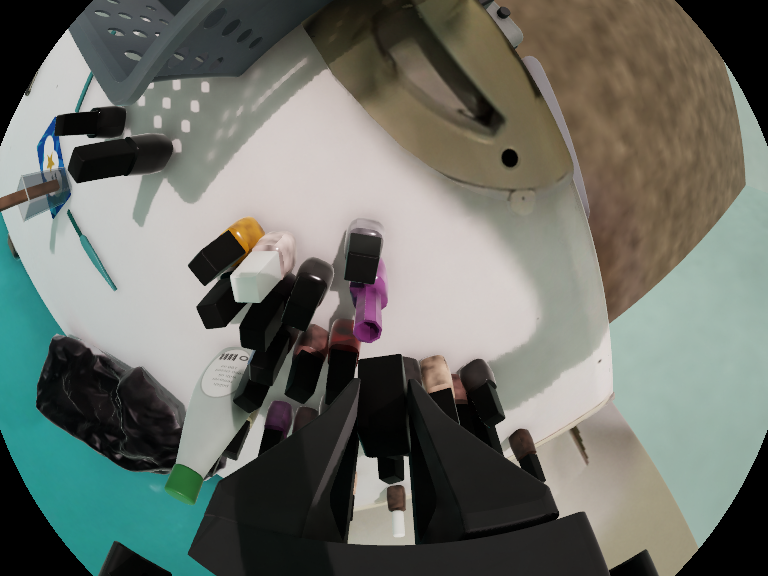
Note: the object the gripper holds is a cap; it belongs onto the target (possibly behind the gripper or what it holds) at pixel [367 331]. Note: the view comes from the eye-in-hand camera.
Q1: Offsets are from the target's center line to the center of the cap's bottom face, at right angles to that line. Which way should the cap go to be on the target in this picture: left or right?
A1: left
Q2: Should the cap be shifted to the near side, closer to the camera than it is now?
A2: Yes
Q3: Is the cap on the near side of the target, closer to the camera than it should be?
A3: No
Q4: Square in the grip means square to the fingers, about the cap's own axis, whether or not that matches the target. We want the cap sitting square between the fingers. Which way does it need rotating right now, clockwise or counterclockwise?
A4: It needs rotating clockwise, by 9.8°.
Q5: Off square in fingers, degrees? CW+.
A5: -9.8°
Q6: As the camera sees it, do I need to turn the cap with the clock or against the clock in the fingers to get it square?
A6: with
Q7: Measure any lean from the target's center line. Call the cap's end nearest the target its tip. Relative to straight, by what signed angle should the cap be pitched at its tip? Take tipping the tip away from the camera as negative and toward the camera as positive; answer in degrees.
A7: +4.7°
